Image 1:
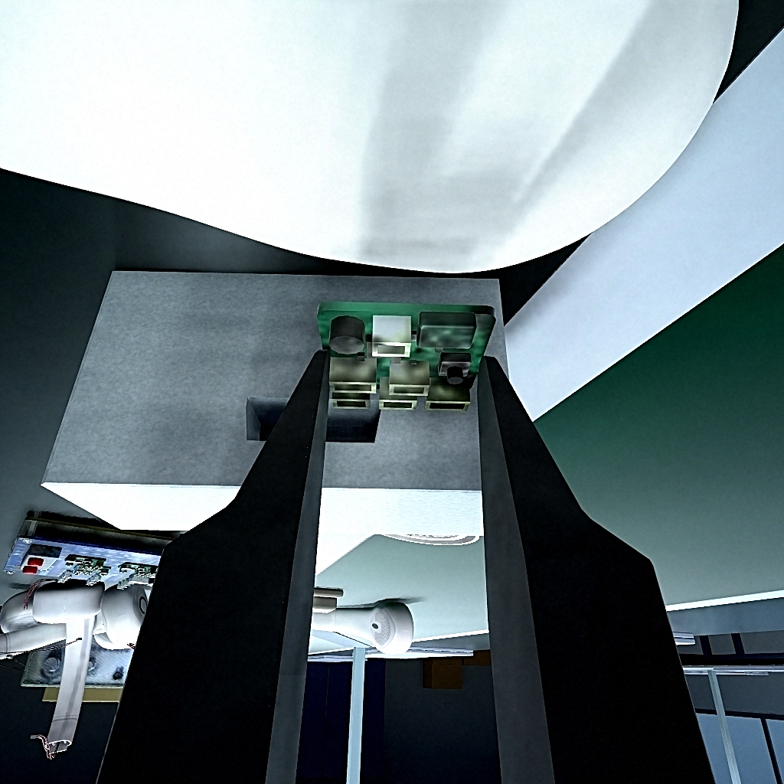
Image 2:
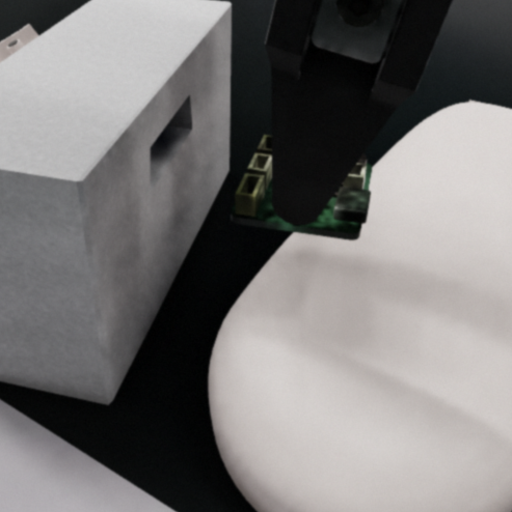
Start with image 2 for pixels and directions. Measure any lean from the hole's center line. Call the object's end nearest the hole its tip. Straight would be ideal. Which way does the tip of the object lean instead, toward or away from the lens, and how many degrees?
Away from the lens, 1.7°
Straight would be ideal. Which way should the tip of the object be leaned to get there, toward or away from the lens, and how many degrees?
Toward the lens, 1.7°
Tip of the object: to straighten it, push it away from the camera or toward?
Toward
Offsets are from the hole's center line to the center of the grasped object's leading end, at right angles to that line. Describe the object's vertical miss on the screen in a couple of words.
Too far down
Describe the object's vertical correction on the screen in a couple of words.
Move it up
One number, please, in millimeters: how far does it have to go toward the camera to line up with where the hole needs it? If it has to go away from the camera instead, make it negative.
-17.8 mm
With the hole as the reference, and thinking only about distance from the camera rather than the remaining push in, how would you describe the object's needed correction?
Further from the camera
